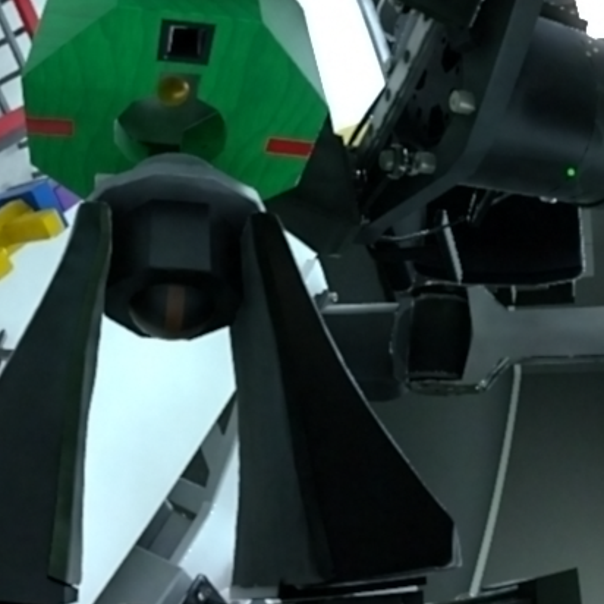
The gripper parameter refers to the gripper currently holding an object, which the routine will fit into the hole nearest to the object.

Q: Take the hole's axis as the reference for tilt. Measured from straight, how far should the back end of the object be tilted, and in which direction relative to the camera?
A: 4°, away from the camera

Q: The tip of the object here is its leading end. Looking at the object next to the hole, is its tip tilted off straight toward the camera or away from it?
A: Its tip is tilted off away from the camera.

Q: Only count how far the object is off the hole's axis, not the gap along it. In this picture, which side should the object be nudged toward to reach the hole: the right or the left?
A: It should be nudged toward the left.

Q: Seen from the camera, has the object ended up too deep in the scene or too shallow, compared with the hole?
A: Too deep

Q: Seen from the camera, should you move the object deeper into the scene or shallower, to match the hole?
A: Shallower
